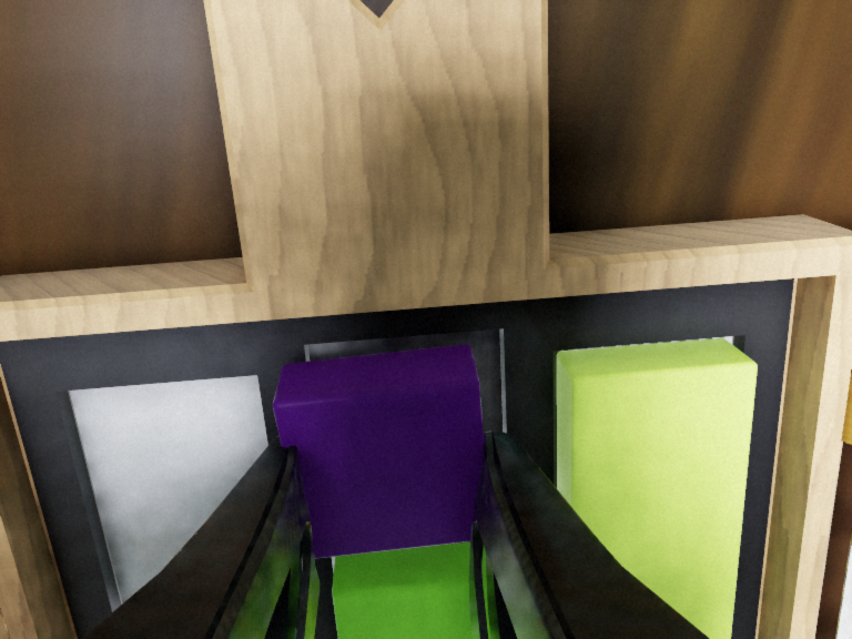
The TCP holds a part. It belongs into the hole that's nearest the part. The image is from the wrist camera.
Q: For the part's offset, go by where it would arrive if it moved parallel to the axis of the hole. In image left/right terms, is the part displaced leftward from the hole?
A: Yes
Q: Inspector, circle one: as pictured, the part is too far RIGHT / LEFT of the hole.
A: Left
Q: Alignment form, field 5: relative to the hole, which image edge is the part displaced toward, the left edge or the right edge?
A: Left edge
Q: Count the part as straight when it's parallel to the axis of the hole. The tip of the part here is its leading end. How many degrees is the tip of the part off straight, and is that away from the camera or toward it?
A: 7°, toward the camera
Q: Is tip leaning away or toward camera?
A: toward
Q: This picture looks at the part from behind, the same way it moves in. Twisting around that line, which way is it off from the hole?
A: Counterclockwise.
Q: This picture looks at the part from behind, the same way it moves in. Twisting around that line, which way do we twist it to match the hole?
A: Clockwise.
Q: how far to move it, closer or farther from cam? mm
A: farther, 1 mm
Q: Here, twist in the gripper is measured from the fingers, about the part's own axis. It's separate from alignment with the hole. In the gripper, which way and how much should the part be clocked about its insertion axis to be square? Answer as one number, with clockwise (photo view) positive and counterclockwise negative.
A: 6°
